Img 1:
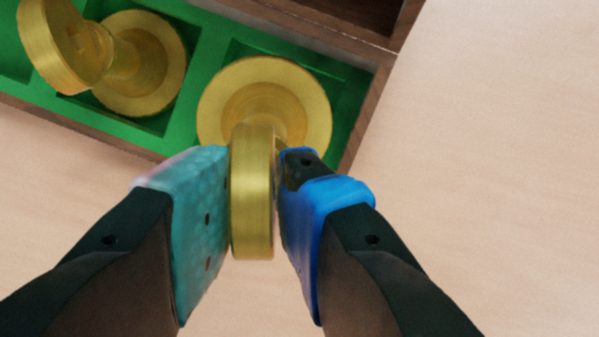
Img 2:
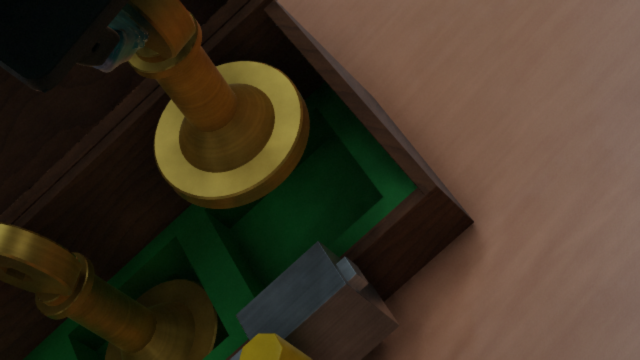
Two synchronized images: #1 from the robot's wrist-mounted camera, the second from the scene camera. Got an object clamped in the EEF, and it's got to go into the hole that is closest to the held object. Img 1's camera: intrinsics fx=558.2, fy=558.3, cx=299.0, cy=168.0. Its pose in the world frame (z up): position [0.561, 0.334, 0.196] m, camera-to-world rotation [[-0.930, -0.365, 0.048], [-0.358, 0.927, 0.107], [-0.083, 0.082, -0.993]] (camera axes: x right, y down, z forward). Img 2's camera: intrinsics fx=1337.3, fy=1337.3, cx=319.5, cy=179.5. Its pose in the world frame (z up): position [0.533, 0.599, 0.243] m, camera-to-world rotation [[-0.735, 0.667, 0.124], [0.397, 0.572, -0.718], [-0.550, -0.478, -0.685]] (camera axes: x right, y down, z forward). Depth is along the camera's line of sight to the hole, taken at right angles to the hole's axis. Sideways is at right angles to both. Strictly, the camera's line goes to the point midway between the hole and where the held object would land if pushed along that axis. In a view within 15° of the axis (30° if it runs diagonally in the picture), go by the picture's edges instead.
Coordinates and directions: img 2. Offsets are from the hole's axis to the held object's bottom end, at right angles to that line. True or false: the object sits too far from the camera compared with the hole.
False
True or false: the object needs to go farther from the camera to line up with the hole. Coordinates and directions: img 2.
True
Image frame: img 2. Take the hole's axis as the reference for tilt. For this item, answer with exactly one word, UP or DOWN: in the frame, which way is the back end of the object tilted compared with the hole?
UP
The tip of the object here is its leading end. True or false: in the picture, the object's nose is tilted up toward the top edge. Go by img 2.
False
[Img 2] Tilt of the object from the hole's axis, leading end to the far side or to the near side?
far side
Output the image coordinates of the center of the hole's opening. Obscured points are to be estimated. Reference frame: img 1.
(266, 115)
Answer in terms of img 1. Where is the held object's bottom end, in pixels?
(265, 120)
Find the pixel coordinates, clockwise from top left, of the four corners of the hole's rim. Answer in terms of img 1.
(231, 35), (346, 79), (301, 194), (190, 150)
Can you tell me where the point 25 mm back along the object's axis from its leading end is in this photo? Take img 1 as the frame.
(261, 143)
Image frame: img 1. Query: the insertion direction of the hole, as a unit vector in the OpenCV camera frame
[0.08, -0.08, 0.99]
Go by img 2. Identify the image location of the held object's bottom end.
(235, 139)
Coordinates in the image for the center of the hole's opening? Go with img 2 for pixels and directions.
(289, 203)
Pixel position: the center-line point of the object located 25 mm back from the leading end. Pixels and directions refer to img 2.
(196, 86)
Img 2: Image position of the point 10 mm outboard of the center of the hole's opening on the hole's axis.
(267, 186)
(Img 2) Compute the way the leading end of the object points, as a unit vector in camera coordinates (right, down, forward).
[0.32, 0.47, 0.82]
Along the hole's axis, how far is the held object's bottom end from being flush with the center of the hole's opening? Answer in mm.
29.5 mm
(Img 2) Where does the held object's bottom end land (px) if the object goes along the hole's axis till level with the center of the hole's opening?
(300, 194)
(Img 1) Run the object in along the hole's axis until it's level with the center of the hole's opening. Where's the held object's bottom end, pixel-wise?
(277, 120)
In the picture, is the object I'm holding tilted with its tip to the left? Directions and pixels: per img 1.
Yes
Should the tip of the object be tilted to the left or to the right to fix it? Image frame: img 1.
The tip should be tilted to the right.
